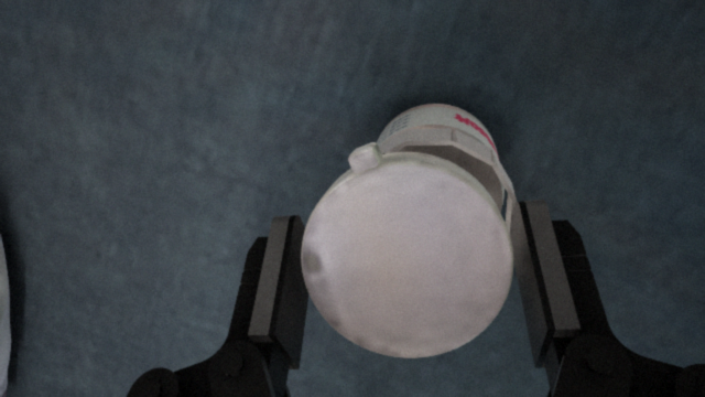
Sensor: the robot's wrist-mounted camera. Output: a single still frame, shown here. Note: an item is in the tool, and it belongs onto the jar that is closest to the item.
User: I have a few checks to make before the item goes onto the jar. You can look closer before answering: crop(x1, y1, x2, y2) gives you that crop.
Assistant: crop(230, 27, 600, 397)
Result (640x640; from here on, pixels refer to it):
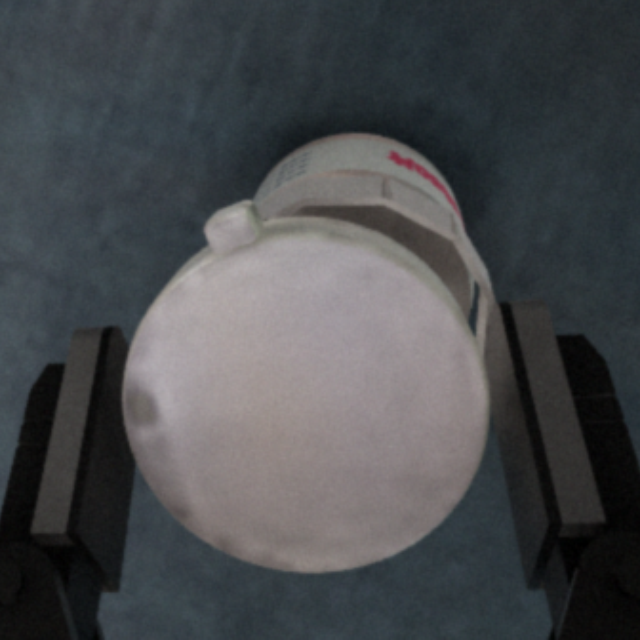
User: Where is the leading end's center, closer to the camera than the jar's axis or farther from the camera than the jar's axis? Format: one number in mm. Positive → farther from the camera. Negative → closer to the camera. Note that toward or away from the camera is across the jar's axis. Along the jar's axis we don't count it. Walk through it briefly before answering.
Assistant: Leading end at (303,380), jar at (343,331)
Gap along the axis ≈ 17.3 mm
Pushed straight on, it lands at (311,327)
Its miss has a component of 0.0 px closer to the camera
Scale that way ≈ 4.95 px/mm
Offset = 0.0 / 4.95 = 0.0 mm
So: 0.0
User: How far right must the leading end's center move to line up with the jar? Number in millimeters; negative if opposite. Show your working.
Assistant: Leading end at (303,380), jar at (343,331)
Gap along the axis ≈ 17.3 mm
Pushed straight on, it lands at (311,327)
Its miss has a component of 32.4 px left
Scale that way ≈ 5.73 px/mm
Offset = 32.4 / 5.73 = 5.7 mm
So: +5.7
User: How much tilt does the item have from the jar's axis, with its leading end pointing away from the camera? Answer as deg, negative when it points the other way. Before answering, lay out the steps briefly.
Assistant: Leading end at (303,380)
10 mm back along its center line: (300,405)
If it were straight, that would be at (298,417)
The difference has a component of 11.0 px closer to the camera
At about 5.61 px/mm, that's 11.0 / 5.61 = 2.0 mm
Its back end leans asin(2.0 / 10) = 12° that way, so its leading end points farther from the camera
So: +12
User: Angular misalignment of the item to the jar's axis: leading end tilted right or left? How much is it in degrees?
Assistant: left, 1 deg
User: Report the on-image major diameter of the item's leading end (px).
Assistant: 335 px
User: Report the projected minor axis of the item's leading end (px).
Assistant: 310 px
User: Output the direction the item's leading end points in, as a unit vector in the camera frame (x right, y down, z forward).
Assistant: [0.15, -0.27, 0.95]
